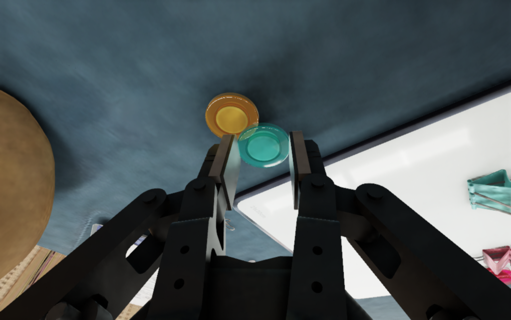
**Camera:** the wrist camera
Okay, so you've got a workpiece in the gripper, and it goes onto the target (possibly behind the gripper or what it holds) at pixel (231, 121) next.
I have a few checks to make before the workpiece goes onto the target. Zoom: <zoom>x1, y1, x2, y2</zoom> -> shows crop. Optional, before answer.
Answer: <zoom>150, 50, 350, 250</zoom>
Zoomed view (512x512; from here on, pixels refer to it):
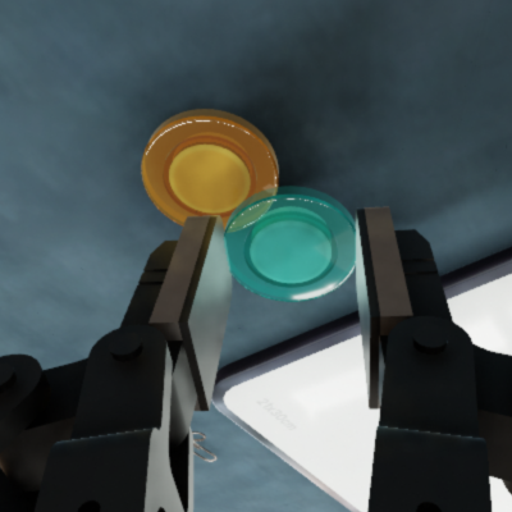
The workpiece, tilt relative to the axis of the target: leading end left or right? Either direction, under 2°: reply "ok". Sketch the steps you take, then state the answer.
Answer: Leading end at (291, 238)
10 mm back along its center line: (290, 267)
If it were straight, that would be at (290, 268)
The difference has a component of 0.1 px left
At about 4.63 px/mm, that's 0.1 / 4.63 = 0.0 mm
Its back end leans asin(0.0 / 10) = 0° that way
Answer: ok
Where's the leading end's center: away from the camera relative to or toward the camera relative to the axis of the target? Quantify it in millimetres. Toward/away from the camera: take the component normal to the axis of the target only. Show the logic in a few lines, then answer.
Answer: Leading end at (291, 238), target at (209, 183)
Gap along the axis ≈ 4.0 mm
Pushed straight on, it lands at (291, 227)
Its miss has a component of 33.3 px away from the camera
Scale that way ≈ 3.56 px/mm
Offset = 33.3 / 3.56 = 9.4 mm
Answer: 9.4 mm away
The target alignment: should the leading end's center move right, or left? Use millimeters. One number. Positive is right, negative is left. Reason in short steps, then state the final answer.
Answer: Leading end at (291, 238), target at (209, 183)
Gap along the axis ≈ 4.0 mm
Pushed straight on, it lands at (291, 227)
Its miss has a component of 86.6 px right
Scale that way ≈ 4.42 px/mm
Offset = 86.6 / 4.42 = 19.6 mm
Answer: -19.6
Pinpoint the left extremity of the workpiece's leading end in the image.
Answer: (225, 230)
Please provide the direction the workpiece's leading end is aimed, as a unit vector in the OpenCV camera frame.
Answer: [0.05, -0.68, 0.73]
